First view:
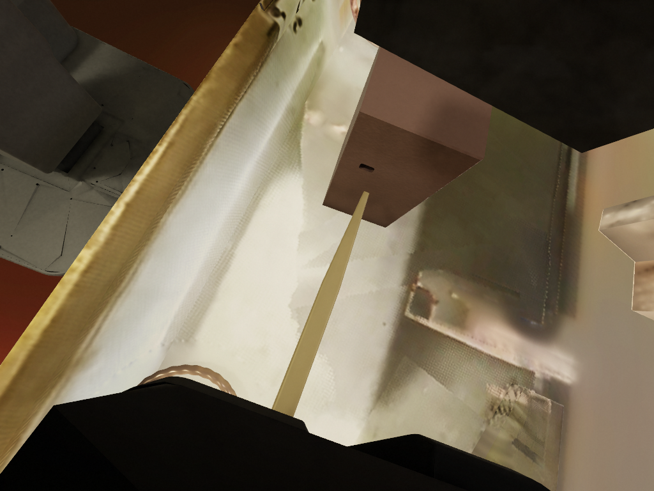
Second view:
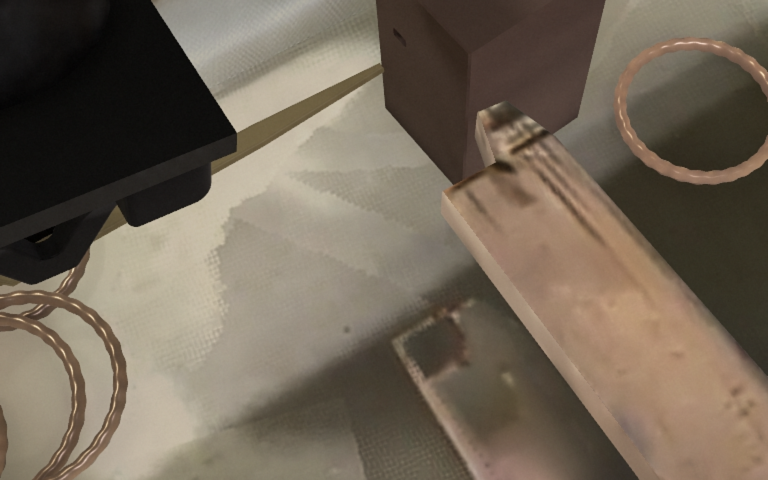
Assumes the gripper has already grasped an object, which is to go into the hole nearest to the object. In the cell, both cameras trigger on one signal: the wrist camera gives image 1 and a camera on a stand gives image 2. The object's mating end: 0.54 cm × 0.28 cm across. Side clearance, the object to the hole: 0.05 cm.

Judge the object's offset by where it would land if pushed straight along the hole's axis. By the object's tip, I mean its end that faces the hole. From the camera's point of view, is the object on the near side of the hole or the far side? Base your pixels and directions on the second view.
The far side.
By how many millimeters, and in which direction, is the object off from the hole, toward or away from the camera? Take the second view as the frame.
0.9 mm away from the camera
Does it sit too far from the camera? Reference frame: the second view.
Yes.
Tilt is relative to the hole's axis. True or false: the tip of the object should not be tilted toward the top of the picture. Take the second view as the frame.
False
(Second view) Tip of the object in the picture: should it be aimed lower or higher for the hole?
higher
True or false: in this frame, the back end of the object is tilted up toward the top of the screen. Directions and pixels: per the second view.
True
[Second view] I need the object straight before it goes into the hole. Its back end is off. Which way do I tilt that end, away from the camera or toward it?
Toward the camera.
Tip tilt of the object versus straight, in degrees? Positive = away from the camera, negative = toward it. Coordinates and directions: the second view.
-2.2°
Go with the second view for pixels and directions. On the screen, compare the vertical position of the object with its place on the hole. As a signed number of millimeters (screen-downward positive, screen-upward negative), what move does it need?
-4.5 mm
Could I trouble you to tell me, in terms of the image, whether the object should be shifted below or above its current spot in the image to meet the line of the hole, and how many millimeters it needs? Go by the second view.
Above, 4.5 mm
